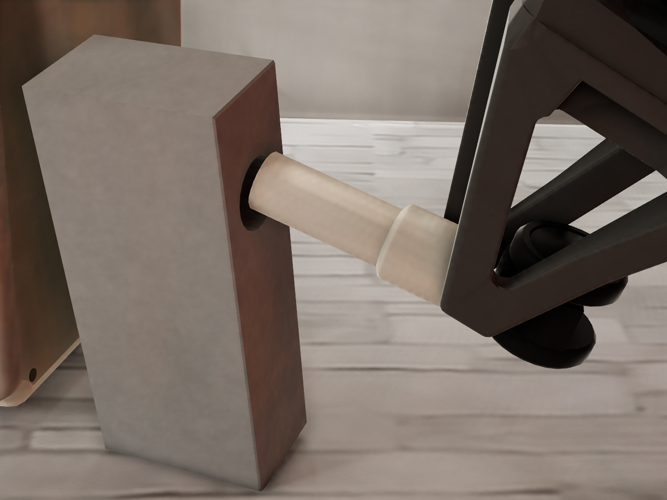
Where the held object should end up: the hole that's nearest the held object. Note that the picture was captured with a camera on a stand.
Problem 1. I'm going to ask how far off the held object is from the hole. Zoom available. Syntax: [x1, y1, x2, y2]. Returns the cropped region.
[220, 20, 580, 380]
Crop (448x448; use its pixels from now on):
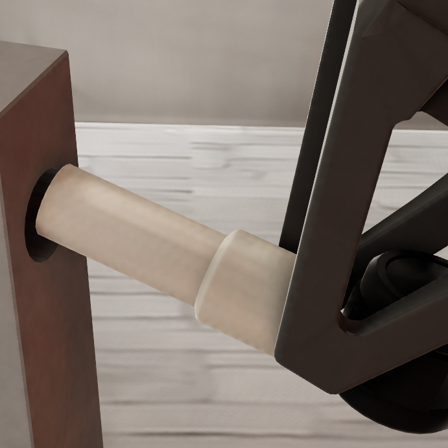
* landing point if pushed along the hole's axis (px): (37, 195)
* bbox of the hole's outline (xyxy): [24, 168, 68, 262]
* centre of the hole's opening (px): (47, 215)
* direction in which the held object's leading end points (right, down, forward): [-0.89, -0.42, 0.16]
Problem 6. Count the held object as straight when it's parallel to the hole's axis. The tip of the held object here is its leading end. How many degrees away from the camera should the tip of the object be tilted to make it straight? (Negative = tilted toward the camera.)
11°
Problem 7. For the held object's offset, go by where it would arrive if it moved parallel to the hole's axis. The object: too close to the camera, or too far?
Too close
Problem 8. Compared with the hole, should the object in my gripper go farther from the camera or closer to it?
It should go farther from the camera.
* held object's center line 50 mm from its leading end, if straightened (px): (287, 241)
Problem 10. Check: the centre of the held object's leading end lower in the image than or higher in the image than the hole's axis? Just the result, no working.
higher
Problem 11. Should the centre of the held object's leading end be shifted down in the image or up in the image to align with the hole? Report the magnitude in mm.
down, 3.7 mm
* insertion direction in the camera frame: [-0.92, -0.19, 0.35]
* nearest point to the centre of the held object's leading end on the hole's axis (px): (62, 218)
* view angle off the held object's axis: 76°
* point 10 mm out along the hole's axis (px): (90, 223)
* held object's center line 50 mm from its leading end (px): (277, 301)
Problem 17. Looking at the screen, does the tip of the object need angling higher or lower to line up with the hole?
Lower
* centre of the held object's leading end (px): (52, 198)
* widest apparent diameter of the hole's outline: 96 px
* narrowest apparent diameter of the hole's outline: 41 px
